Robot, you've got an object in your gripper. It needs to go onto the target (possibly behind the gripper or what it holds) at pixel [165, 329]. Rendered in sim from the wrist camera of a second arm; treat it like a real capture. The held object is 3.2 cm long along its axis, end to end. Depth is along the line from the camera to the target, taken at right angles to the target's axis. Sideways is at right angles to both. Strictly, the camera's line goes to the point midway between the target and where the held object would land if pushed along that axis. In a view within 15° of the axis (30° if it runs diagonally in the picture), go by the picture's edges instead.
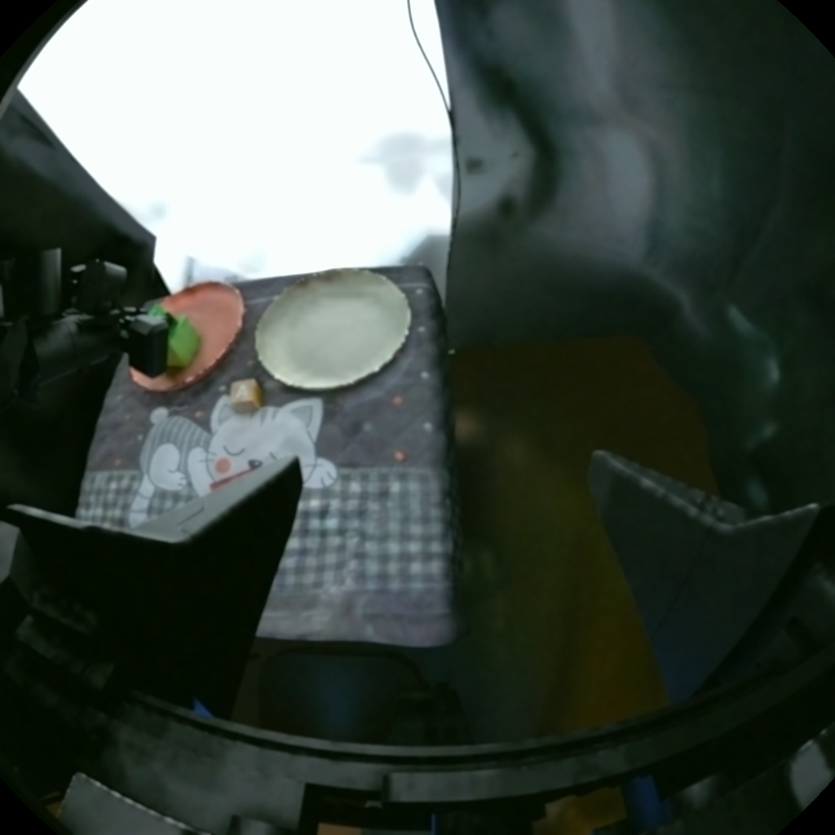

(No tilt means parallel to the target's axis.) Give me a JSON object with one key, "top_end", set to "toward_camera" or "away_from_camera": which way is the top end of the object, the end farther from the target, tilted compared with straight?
{"top_end": "toward_camera"}
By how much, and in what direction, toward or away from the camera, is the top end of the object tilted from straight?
9° toward the camera
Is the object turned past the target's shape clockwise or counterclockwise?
clockwise
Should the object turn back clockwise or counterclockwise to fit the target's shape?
counterclockwise
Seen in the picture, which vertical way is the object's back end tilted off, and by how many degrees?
Down, 6°
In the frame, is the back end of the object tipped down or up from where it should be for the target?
down
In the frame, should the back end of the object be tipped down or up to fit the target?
up
